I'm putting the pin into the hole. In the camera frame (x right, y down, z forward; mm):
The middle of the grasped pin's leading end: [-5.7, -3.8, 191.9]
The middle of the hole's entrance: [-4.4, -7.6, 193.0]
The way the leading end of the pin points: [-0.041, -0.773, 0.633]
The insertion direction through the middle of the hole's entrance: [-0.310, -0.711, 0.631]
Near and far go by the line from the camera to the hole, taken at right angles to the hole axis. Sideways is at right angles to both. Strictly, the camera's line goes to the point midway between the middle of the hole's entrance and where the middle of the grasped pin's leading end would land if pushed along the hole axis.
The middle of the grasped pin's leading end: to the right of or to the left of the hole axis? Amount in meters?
0.0027 m left
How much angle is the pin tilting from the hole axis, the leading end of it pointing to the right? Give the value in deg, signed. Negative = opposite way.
15.8
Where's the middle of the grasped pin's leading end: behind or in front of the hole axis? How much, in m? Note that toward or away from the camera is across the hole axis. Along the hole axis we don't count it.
0.0010 m behind
